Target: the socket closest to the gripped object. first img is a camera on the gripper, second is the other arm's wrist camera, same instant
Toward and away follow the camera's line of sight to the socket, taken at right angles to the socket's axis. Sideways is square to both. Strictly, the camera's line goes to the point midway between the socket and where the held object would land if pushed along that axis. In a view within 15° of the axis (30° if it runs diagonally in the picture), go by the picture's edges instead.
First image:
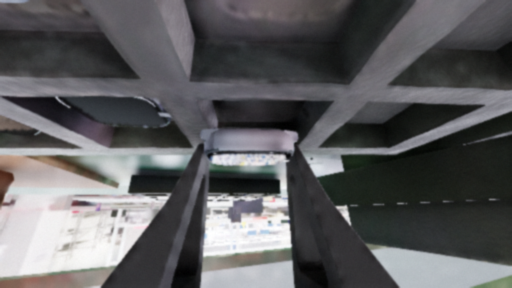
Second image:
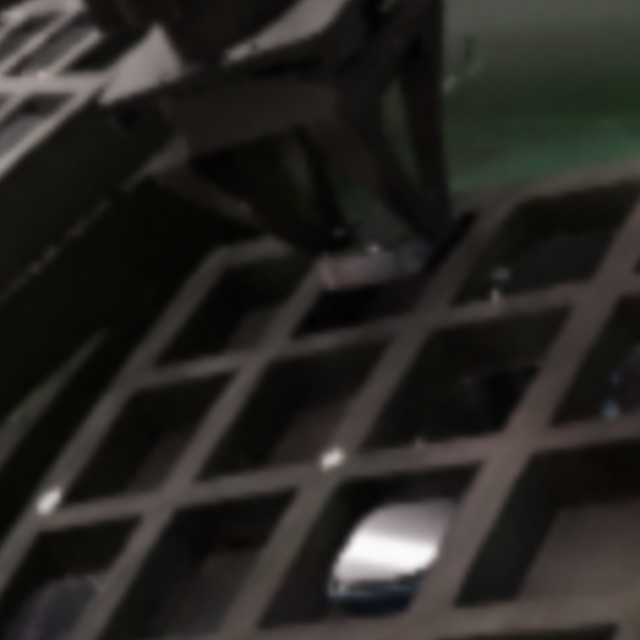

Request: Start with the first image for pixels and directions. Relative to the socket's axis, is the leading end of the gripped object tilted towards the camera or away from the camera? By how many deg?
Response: Towards, 4.9°

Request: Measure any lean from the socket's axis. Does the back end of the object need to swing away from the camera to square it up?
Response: No

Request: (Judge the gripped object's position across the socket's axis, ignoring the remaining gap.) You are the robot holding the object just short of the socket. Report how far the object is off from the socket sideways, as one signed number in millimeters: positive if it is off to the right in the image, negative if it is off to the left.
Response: -7.0 mm

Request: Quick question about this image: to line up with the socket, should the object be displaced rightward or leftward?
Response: It should be displaced rightward.
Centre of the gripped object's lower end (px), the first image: [248, 135]
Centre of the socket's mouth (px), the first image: [260, 130]
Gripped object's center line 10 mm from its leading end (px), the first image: [248, 153]
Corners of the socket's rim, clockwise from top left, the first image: [193, 98], [335, 100], [297, 147], [216, 148]
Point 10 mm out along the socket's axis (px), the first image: [261, 146]
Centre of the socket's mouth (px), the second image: [384, 273]
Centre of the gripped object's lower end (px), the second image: [396, 261]
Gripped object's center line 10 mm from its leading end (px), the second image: [385, 236]
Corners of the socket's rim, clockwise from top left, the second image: [359, 236], [484, 207], [412, 314], [284, 342]
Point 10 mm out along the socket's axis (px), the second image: [372, 249]
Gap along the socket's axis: 3.1 mm
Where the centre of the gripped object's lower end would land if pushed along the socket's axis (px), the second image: [400, 268]
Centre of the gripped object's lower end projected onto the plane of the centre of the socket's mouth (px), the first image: [248, 130]

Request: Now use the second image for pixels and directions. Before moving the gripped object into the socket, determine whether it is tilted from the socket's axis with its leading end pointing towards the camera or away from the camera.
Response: Towards

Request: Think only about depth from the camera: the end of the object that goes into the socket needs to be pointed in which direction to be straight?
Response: Away from the camera
